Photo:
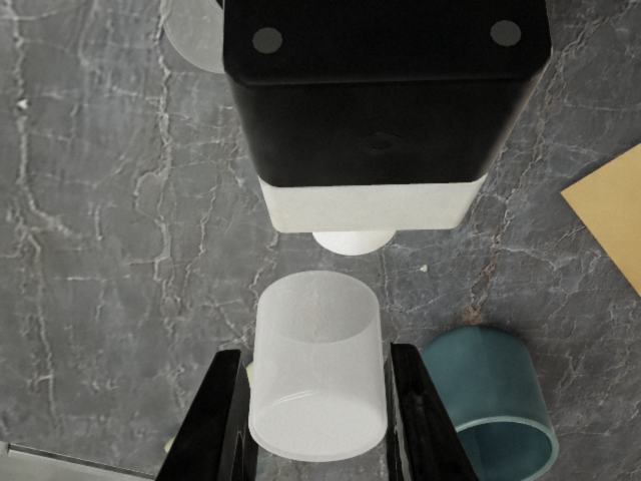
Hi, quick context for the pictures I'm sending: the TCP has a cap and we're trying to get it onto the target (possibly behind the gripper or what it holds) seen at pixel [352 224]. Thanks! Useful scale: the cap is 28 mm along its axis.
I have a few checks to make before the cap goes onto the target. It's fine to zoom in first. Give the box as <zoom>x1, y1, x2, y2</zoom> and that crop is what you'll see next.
<zoom>200, 140, 520, 460</zoom>
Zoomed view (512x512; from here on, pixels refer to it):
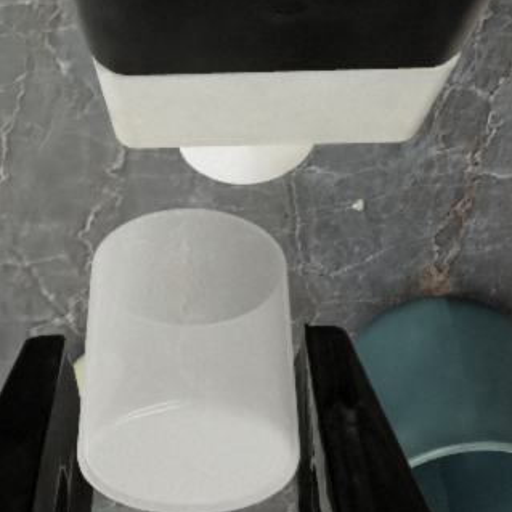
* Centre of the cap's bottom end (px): (189, 271)
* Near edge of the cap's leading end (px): (185, 207)
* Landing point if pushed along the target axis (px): (190, 133)
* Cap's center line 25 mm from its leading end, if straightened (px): (187, 428)
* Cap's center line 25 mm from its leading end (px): (188, 445)
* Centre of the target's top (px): (244, 135)
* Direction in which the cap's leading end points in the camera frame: [0.00, -0.72, 0.69]
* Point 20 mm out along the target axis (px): (249, 221)
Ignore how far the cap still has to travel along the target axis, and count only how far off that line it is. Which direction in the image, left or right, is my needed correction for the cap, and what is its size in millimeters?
Right, 8 mm
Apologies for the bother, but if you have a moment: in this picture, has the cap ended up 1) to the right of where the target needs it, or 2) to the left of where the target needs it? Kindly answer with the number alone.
2
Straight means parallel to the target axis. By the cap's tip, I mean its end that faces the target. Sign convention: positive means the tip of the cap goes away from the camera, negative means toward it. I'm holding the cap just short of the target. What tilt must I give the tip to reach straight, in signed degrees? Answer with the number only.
8
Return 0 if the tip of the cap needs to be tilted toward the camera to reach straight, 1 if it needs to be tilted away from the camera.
1
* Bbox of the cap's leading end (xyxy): [92, 207, 286, 327]
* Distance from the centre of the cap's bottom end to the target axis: 8 mm
